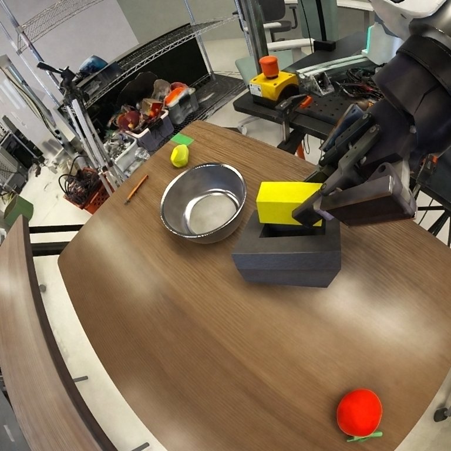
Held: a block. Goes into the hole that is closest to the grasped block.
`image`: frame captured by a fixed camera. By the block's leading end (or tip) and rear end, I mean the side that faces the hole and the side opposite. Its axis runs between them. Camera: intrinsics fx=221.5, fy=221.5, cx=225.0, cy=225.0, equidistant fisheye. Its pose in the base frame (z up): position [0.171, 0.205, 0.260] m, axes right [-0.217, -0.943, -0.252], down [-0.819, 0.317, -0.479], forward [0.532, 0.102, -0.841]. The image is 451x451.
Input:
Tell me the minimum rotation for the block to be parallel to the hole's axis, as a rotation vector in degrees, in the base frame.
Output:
[-3, 15, 2]

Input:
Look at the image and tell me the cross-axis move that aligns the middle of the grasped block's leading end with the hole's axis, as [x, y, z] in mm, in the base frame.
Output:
[-4.9, 1.9, 2.7]

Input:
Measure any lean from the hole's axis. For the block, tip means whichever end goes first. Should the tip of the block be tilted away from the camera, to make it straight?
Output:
No

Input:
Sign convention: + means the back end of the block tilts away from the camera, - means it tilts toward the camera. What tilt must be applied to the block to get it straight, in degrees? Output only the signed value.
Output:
+14

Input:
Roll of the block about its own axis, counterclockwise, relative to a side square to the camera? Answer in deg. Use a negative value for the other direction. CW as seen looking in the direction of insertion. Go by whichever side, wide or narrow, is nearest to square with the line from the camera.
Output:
-7

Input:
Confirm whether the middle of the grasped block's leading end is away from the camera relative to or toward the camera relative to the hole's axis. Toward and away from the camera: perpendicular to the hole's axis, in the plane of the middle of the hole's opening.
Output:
away

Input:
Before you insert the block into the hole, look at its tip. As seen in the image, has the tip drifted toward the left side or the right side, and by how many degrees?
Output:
The left side, 7 degrees

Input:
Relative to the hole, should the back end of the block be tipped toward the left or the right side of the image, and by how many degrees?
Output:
Toward the left side, 7 degrees
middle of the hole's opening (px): (293, 225)
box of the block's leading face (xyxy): [260, 203, 321, 226]
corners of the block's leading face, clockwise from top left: (265, 203), (321, 205), (321, 226), (260, 223)
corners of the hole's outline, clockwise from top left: (267, 218), (325, 214), (325, 234), (258, 237)
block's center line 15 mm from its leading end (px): (291, 202)
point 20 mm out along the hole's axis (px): (289, 208)
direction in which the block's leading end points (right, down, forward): [0.24, 0.68, 0.70]
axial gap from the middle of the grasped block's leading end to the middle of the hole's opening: 10 mm
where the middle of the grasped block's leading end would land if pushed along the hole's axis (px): (293, 222)
